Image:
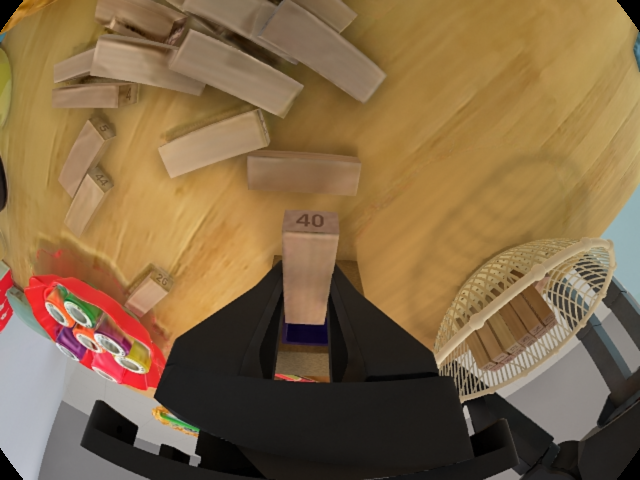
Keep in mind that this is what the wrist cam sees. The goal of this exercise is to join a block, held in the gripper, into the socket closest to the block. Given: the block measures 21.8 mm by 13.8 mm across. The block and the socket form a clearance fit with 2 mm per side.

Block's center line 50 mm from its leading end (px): (308, 250)
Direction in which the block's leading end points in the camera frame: [-0.08, 0.75, 0.66]
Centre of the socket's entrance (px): (309, 330)
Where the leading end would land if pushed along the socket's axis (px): (304, 321)

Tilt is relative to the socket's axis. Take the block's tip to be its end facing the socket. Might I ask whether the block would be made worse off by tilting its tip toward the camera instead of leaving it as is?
No

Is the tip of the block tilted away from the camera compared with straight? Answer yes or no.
yes

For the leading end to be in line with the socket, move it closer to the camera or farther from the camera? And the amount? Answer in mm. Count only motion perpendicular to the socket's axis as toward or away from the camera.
Closer, 6 mm

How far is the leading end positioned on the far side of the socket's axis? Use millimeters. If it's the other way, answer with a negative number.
6
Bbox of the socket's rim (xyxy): [285, 316, 332, 343]

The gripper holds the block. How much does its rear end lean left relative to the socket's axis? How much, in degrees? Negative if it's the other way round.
1

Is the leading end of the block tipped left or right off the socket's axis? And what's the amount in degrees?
Right, 1°
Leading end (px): (304, 314)

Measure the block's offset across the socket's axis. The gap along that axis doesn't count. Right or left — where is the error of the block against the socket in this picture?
Left

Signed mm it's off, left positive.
4 mm
